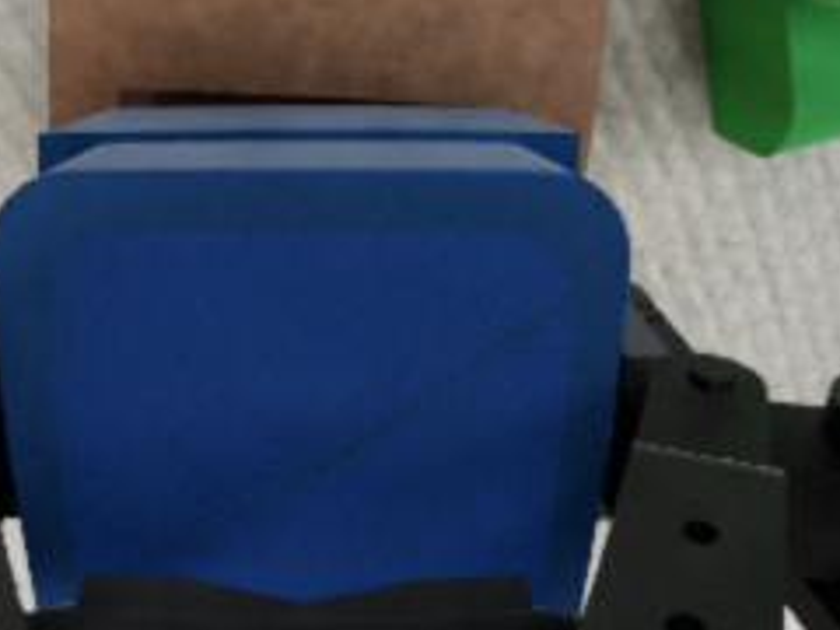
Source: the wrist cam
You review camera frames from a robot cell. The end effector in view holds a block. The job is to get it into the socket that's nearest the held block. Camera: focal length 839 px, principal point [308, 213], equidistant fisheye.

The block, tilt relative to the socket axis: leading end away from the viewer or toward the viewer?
away
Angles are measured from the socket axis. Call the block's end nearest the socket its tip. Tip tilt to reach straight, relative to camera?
7° toward the camera.
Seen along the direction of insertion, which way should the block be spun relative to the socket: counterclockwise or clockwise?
It should be spun clockwise.
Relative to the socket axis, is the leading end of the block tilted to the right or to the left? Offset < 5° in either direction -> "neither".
neither
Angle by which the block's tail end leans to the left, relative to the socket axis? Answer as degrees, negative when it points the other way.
1
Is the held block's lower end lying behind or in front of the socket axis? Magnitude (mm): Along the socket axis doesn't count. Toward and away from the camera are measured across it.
0 mm
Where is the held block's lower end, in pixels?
[308, 300]
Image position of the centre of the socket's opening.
[308, 283]
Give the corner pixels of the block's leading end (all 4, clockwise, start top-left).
[109, 108], [507, 107], [486, 466], [132, 466]
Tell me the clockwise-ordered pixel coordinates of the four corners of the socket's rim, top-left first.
[118, 88], [517, 109], [467, 443], [127, 430]
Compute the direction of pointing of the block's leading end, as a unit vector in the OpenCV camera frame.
[0.00, -0.20, 0.98]
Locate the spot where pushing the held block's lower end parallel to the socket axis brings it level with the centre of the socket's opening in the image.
[308, 282]
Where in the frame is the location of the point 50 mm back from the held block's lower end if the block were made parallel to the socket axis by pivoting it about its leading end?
[316, 491]
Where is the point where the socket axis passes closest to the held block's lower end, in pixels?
[309, 302]
